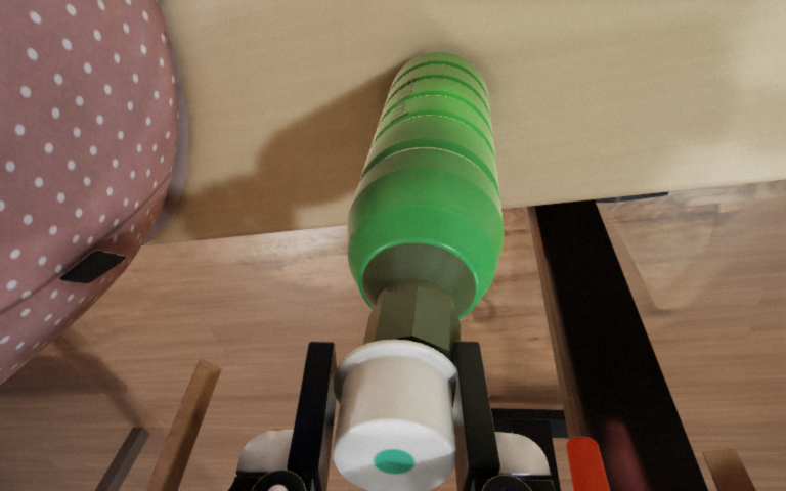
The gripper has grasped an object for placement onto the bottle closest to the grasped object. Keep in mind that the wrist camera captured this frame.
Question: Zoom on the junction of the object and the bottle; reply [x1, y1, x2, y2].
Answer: [300, 290, 490, 480]
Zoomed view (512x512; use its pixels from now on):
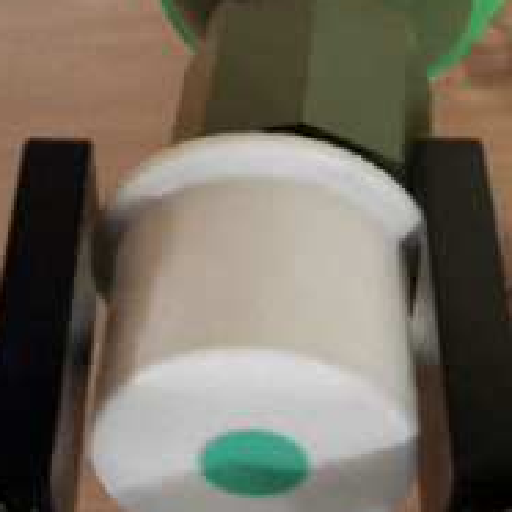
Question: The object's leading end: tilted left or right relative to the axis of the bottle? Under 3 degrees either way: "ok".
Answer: left
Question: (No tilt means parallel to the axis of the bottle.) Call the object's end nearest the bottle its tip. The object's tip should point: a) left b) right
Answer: b
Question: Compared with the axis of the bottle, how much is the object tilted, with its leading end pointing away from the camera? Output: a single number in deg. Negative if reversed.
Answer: 6
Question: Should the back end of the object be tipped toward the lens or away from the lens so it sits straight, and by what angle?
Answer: Away from the lens, 6°
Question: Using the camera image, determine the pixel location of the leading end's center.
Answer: (262, 255)
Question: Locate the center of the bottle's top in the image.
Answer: (295, 211)
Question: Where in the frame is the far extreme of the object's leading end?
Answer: (250, 366)
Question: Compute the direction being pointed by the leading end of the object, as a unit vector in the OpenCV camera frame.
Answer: [0.05, -0.54, 0.84]
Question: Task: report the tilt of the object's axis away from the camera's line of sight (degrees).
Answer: 49 degrees
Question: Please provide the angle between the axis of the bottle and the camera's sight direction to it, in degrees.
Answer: 53 degrees
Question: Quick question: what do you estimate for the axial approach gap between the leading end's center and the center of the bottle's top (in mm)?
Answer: 5.6 mm
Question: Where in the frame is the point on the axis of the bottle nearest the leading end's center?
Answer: (290, 256)
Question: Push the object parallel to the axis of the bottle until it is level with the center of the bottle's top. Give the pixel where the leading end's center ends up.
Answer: (268, 211)
